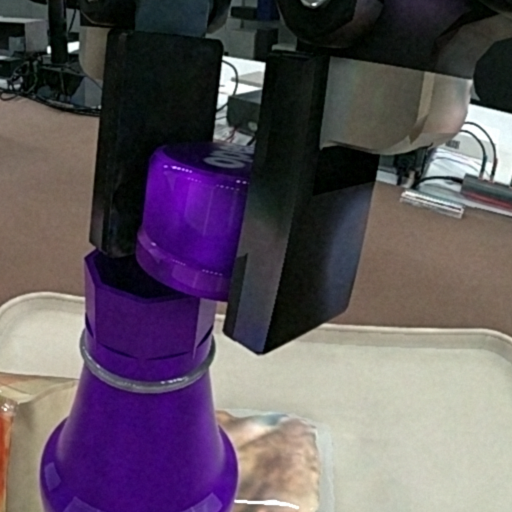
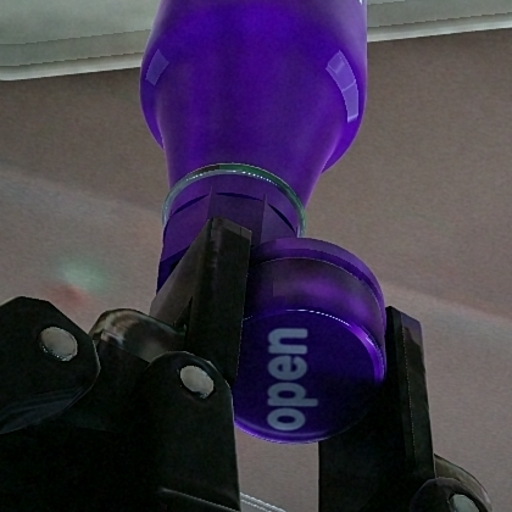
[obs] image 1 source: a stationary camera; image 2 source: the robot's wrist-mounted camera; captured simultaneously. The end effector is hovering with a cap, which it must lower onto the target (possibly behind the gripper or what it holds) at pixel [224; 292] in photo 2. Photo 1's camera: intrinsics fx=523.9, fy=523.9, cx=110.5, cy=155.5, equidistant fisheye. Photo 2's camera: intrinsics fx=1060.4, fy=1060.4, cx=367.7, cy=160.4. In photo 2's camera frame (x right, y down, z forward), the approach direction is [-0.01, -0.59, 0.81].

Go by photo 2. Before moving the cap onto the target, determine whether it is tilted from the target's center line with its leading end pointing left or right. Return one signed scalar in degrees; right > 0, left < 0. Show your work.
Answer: Leading end at (297, 312)
10 mm back along its center line: (296, 349)
If it were straight, that would be at (294, 356)
The difference has a component of 0.6 px right
At about 6.31 px/mm, that's 0.6 / 6.31 = 0.1 mm
Its tail end leans asin(0.1 / 10) = 1° that way, so its leading end points left
Answer: -1
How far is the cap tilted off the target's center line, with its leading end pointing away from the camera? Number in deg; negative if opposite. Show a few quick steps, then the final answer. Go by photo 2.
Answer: If it were straight, the cap would be seen about 45° from end-on
It's seen about 36° from end-on
Its tail end leans 45 - 36 = 9° toward the camera, so its leading end points away from the camera
Answer: 9
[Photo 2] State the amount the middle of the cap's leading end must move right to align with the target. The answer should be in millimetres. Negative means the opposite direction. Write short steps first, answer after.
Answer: Leading end at (297, 312), target at (224, 292)
Gap along the axis ≈ 3.7 mm
Pushed straight on, it lands at (298, 296)
Its miss has a component of 74.1 px right
Scale that way ≈ 5.93 px/mm
Offset = 74.1 / 5.93 = 12.5 mm
Answer: -12.5
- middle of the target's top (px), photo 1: (152, 263)
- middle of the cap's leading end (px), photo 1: (223, 261)
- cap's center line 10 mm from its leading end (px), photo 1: (233, 203)
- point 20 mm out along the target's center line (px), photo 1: (157, 156)
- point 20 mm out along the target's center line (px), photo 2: (211, 382)
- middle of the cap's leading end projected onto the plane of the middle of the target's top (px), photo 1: (221, 280)
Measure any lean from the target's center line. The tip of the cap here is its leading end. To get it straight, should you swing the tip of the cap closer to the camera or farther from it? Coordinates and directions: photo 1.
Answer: farther
